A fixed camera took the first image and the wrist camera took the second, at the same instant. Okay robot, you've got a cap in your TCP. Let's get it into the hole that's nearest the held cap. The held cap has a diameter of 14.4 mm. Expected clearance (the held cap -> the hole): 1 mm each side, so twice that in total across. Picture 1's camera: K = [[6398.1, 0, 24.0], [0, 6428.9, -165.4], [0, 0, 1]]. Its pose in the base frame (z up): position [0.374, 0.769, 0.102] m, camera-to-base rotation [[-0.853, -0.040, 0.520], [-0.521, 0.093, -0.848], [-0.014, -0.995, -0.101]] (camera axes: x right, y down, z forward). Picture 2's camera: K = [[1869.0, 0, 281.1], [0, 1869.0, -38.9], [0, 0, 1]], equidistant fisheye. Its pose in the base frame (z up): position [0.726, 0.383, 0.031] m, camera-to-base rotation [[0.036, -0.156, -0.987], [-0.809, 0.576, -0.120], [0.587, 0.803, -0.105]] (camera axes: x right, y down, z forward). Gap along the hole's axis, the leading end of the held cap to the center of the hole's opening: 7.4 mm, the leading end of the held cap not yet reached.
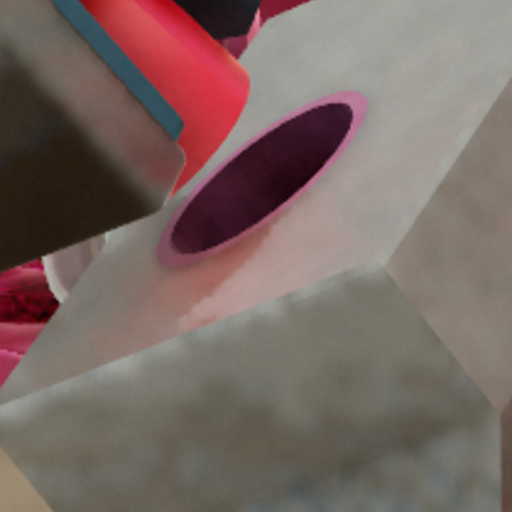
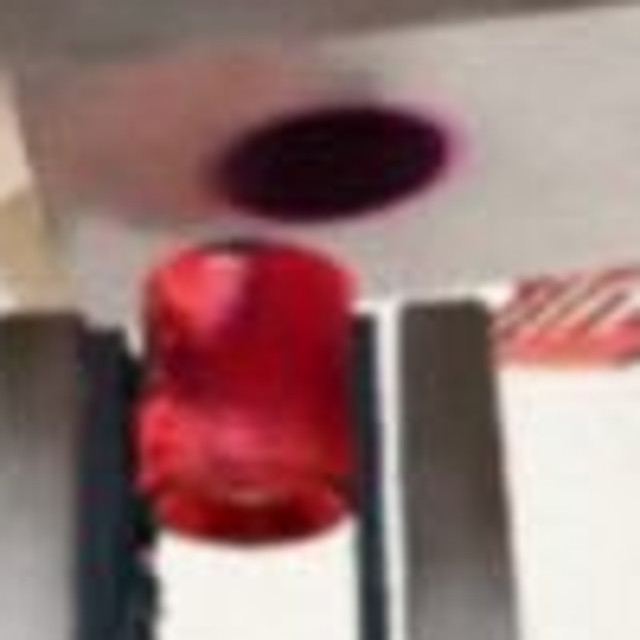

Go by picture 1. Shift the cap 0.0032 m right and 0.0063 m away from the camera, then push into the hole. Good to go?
Not yet. Tilt the cap's back end 8 degrees right, pivoting on its leading end. Then make that move, and guide it straight in.
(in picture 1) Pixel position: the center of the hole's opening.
[261, 178]
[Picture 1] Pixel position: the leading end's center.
[179, 147]
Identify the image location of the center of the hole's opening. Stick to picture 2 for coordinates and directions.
[332, 168]
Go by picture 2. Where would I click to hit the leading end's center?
[248, 290]
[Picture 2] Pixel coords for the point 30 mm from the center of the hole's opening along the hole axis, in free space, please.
[399, 589]
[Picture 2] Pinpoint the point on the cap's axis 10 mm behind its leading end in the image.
[249, 424]
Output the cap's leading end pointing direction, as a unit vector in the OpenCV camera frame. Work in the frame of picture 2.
[-0.01, -0.78, 0.63]
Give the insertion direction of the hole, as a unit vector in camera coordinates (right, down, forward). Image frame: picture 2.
[-0.12, -0.82, 0.56]
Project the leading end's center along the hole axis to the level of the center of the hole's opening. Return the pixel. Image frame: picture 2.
[236, 194]
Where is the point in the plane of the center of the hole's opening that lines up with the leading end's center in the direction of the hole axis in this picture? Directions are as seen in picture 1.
[242, 226]
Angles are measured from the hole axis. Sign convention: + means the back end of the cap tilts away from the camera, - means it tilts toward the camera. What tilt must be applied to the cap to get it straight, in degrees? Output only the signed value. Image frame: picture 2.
+5
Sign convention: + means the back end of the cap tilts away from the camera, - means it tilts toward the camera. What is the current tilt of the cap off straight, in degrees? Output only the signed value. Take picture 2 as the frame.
-5
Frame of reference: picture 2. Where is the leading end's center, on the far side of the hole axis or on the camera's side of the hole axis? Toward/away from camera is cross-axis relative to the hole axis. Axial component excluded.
Far side
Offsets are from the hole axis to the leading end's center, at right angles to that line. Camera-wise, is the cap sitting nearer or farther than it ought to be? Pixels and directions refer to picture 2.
farther
